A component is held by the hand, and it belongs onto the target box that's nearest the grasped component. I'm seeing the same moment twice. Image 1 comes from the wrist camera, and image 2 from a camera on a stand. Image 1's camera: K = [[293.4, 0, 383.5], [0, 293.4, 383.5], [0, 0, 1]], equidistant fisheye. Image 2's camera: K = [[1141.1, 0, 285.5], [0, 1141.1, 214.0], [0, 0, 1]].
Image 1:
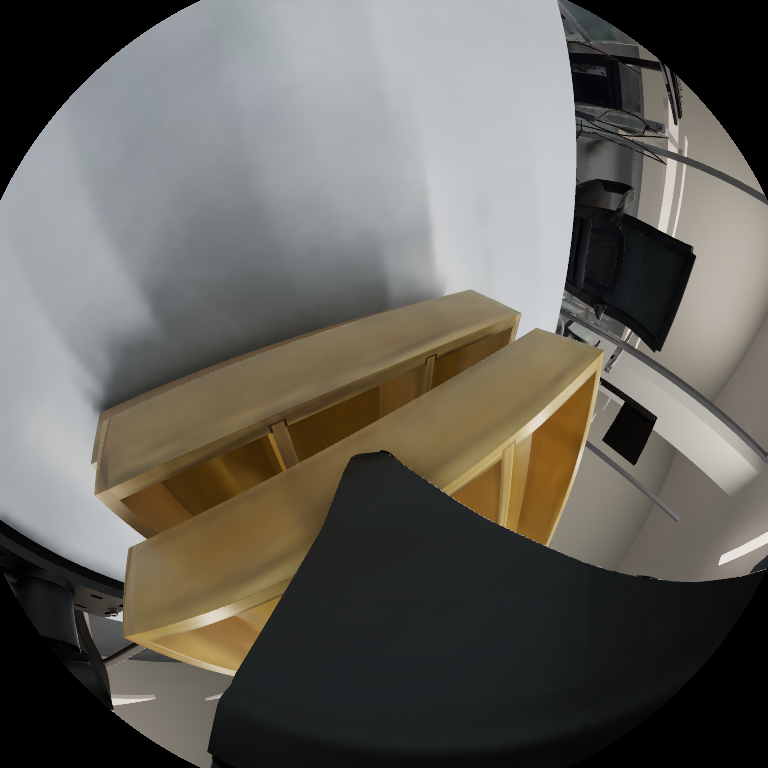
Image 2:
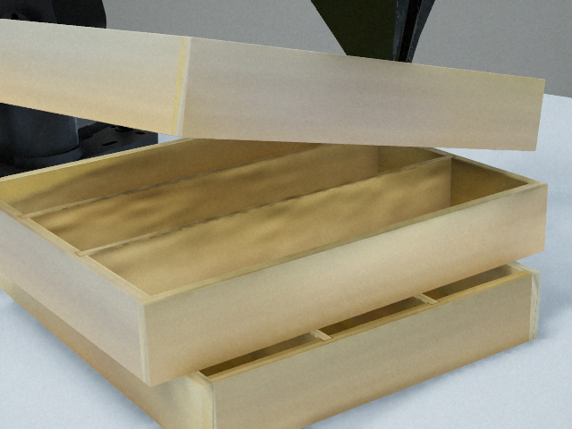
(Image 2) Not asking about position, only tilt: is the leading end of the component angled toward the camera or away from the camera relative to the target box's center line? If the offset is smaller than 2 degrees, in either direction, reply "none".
toward

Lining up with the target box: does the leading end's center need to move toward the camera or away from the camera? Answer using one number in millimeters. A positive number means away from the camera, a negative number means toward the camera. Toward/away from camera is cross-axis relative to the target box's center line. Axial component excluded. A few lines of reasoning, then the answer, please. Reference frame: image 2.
Image 2: leading end at x=239, y=120, target box at x=249, y=184
Image 1: leading end at x=414, y=567, target box at x=371, y=524
Let g be the gap along the axis, d the offset away from image 2's camera, and s the offset to the right in image 2
s ≈ -4.4 mm
In image 2 it looks 34.5 mm out along the axis: 0.95 g + 0.32 d = 34.5
In image 1 it looks 4.3 mm across the axis (right is positive): -0.7 d + 0.71 s = 4.3
Solving: g = 39.9 mm, d = -10.6 mm
Answer: 10.6

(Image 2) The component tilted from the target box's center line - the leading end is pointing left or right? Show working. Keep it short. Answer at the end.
Leading end at x=239, y=120
30 mm back along its center line: x=244, y=64
If it were straight, that would be at x=236, y=65
The difference has a component of 8.1 px right
At about 1.88 px/mm, that's 8.1 / 1.88 = 4.3 mm
Its tail end leans asin(4.3 / 30) = 8° that way, so its leading end points left
Answer: left

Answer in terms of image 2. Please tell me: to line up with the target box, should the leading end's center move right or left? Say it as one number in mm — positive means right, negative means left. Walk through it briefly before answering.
Leading end at x=239, y=120, target box at x=249, y=184
Gap along the axis ≈ 39.9 mm
Pushed straight on, it lands at x=242, y=190
Its miss has a component of 7.9 px left
Scale that way ≈ 1.81 px/mm
Offset = 7.9 / 1.81 = 4.4 mm
Answer: 4.4

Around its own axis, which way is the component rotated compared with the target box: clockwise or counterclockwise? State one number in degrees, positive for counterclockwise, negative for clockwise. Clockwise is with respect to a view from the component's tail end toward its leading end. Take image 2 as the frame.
8
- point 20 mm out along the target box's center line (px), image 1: x=388, y=546
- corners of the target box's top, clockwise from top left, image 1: x=92, y=494, x=522, y=312, x=451, y=517, x=288, y=616
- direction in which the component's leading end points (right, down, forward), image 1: [-0.48, -0.36, 0.80]
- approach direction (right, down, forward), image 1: [-0.57, -0.52, 0.63]
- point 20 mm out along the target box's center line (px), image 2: x=248, y=150
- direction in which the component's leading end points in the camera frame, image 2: [-0.11, 0.99, 0.13]
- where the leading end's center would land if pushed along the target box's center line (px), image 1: x=379, y=524

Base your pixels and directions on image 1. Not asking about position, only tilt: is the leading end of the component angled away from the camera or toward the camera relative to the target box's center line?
away

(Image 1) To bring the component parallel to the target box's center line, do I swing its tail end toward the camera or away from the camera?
away
